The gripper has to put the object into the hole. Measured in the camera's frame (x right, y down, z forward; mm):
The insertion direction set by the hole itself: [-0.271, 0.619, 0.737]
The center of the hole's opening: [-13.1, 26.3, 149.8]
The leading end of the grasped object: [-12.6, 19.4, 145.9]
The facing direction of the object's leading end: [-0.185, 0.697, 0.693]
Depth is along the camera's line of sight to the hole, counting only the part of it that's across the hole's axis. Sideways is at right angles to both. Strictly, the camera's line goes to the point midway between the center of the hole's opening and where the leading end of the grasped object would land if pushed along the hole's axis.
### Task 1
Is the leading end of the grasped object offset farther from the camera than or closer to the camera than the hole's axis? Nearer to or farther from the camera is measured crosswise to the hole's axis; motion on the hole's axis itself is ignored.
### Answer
Farther
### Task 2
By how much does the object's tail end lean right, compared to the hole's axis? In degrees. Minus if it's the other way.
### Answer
-6
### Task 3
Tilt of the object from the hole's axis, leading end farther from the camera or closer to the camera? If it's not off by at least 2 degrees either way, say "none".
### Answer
Closer
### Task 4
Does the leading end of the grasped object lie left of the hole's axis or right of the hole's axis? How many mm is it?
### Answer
2.2 mm left
